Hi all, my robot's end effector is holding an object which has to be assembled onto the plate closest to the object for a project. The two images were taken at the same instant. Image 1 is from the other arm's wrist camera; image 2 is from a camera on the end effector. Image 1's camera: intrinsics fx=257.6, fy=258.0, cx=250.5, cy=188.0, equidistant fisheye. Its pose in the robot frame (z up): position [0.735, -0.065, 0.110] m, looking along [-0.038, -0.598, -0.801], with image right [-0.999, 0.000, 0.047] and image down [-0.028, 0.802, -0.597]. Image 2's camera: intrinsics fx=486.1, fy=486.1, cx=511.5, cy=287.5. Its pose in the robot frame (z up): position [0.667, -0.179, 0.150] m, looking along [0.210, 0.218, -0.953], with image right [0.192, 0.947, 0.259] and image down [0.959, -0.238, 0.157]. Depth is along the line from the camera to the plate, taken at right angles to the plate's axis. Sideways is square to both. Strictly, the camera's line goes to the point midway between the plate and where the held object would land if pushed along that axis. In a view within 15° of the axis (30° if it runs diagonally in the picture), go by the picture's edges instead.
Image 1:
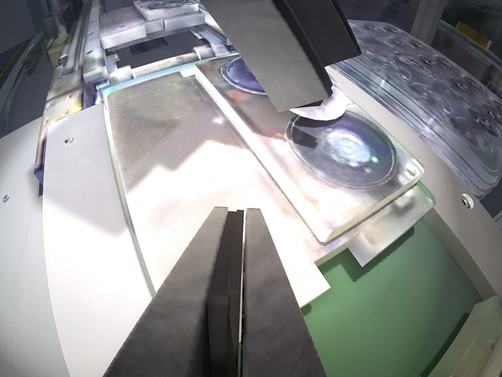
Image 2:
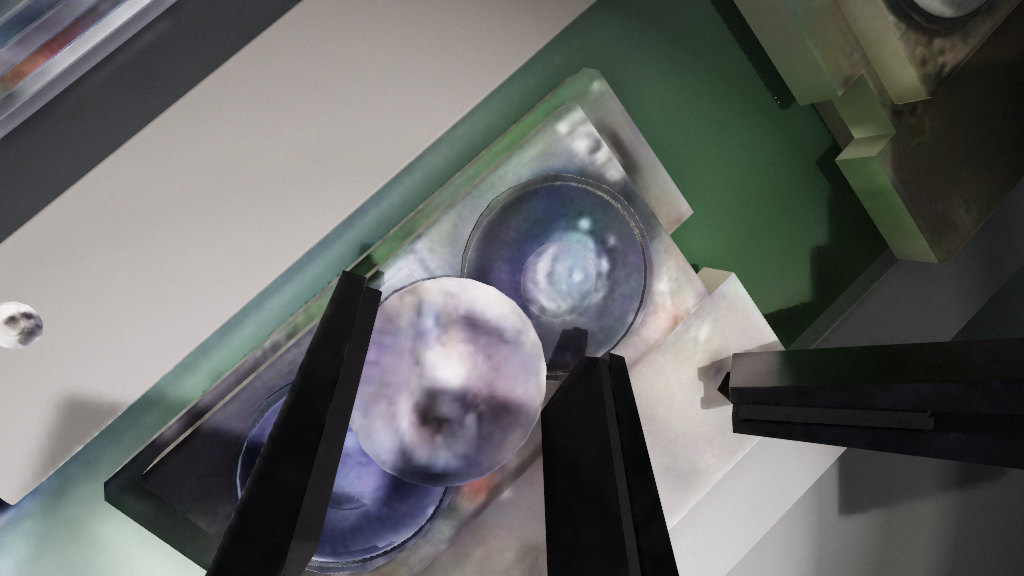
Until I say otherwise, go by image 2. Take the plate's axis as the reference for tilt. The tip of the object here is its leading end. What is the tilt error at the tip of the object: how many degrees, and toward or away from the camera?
9° away from the camera
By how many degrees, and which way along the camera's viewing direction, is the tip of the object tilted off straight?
9° away from the camera
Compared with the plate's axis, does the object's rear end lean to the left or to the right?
Right
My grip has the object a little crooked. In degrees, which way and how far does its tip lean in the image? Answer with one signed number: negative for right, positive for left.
11°
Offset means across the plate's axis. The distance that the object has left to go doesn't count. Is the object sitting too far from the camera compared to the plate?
No
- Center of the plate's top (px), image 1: (297, 100)
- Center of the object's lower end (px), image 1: (305, 85)
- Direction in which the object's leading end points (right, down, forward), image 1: [-0.23, 0.44, 0.87]
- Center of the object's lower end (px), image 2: (452, 380)
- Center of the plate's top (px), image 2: (460, 377)
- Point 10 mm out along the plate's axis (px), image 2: (468, 392)
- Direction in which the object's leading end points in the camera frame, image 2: [-0.37, 0.07, 0.93]
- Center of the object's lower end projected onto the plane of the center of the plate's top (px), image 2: (447, 368)
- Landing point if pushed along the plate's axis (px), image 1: (302, 98)
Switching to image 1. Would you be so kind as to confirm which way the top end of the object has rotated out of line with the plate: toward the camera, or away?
Toward
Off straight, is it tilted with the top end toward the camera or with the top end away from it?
Top toward
